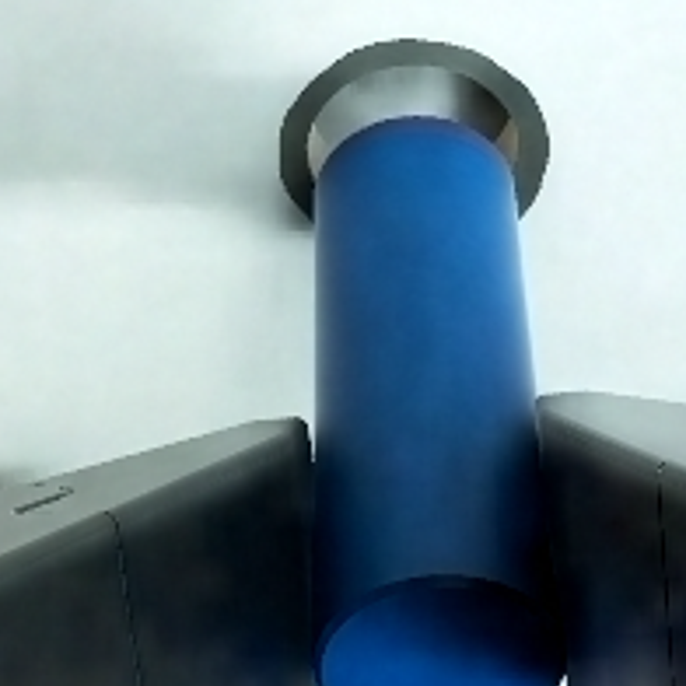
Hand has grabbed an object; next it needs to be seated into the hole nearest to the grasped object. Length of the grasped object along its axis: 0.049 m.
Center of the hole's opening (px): [413, 153]
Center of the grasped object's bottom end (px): [414, 193]
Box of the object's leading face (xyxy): [314, 112, 514, 270]
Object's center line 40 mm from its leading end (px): [432, 560]
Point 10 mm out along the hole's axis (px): [416, 229]
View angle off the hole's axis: 36°
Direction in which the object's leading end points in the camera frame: [-0.04, -0.58, 0.82]
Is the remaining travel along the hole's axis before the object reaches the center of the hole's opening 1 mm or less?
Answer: No
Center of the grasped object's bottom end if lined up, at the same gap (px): [414, 175]
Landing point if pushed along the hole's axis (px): [413, 170]
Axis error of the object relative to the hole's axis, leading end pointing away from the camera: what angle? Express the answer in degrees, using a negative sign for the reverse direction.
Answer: 0
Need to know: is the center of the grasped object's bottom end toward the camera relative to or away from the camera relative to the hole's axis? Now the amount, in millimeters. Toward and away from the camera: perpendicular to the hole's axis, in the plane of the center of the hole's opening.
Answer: Away, 2 mm
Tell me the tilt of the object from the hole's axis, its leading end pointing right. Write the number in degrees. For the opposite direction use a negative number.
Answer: 0
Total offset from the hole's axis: 2 mm
